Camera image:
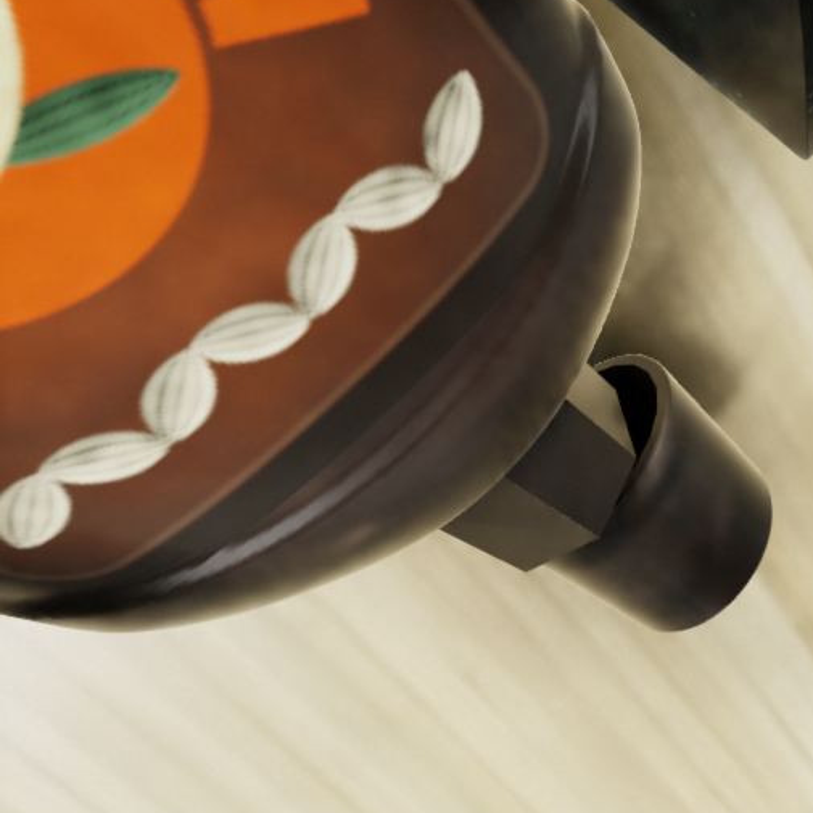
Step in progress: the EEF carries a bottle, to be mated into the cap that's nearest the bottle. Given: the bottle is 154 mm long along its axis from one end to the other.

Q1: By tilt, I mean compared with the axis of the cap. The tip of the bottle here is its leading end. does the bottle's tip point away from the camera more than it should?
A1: yes
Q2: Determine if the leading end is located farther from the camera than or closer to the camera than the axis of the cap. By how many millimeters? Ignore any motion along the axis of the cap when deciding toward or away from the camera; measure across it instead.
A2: 7.2 mm closer
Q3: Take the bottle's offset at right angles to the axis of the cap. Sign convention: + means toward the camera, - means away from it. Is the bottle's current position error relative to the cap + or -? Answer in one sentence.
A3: The error is +.
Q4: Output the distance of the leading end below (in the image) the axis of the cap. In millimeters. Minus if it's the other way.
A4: 4.9
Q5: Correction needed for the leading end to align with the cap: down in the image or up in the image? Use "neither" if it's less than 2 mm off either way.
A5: up
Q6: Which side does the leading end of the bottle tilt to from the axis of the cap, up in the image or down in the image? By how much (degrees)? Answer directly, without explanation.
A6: 1 degree up
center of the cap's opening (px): [579, 446]
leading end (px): [541, 464]
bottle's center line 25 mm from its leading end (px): [423, 382]
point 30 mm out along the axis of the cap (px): [416, 312]
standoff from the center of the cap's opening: 7.0 mm
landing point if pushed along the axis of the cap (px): [579, 494]
